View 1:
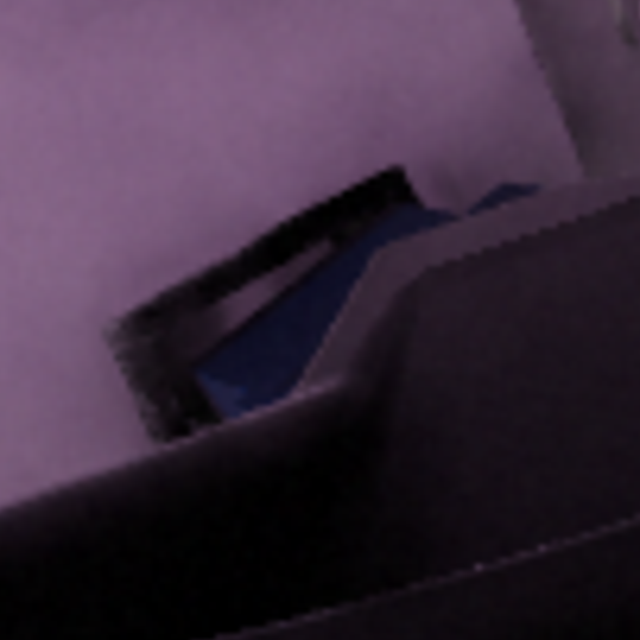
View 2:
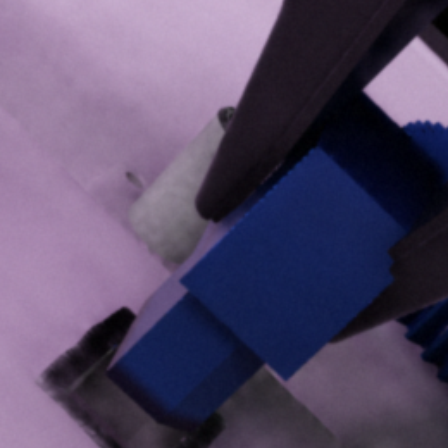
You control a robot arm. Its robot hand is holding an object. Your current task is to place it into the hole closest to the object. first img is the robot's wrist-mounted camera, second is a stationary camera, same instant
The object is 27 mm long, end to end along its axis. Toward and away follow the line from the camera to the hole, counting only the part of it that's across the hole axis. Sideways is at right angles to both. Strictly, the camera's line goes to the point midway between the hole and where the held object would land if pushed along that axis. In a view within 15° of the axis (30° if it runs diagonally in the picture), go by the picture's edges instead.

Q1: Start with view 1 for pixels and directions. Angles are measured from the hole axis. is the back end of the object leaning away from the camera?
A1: yes
